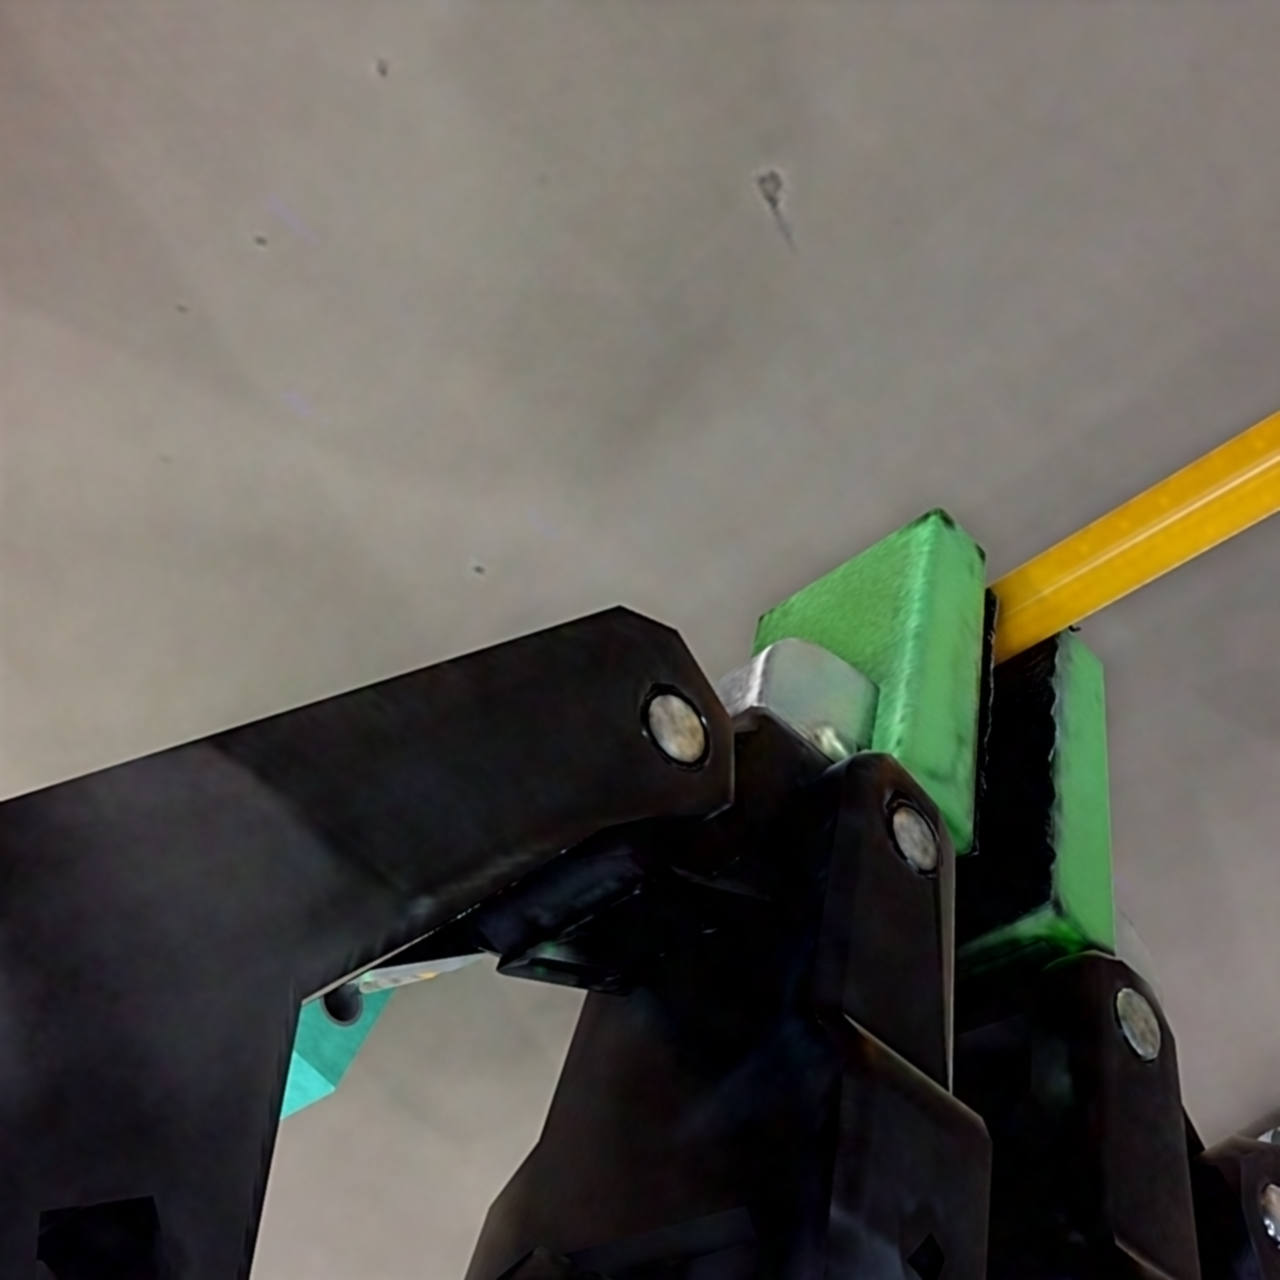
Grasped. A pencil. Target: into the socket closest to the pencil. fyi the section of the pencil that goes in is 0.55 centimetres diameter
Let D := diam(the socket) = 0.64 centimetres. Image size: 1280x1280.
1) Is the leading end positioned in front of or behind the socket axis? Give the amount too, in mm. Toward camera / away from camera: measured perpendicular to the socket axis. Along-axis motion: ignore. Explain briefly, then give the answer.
Leading end at (351, 995), socket at (341, 1001)
Gap along the axis ≈ 2.9 mm
Pushed straight in, it lands at (339, 1001)
Its miss has a component of 1.7 px toward the viewer
Scale that way ≈ 5.41 px/mm
Offset = 1.7 / 5.41 = 0.3 mm
Answer: In front, 0.3 mm

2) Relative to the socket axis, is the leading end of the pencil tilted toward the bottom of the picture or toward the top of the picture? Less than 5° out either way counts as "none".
none

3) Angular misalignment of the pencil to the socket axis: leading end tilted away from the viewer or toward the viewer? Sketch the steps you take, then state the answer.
Leading end at (351, 995)
50 mm back along its center line: (553, 878)
If it were straight, that would be at (574, 864)
The difference has a component of 23.5 px toward the viewer
At about 5.12 px/mm, that's 23.5 / 5.12 = 4.6 mm
Its rear end leans asin(4.6 / 50) = 5° that way, so its leading end points away from the viewer
Answer: Away

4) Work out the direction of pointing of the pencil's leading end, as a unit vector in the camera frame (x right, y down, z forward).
[-0.64, 0.45, 0.62]

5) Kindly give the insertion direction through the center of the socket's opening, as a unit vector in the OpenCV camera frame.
[-0.69, 0.48, 0.54]
